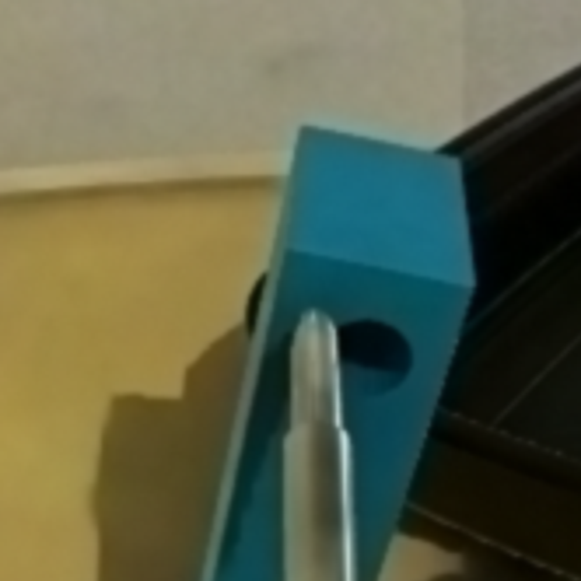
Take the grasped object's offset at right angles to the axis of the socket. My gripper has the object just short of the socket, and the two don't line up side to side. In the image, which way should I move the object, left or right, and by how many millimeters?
Right, 7 mm

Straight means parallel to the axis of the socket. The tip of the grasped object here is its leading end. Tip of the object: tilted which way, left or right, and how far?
4° to the left

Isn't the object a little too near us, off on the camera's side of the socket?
Yes

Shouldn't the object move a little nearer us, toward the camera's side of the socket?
No

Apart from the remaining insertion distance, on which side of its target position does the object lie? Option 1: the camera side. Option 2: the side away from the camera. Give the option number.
1

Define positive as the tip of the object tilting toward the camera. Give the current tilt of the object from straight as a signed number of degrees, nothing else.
12

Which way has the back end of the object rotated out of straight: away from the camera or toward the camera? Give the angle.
Away from the camera, 12°
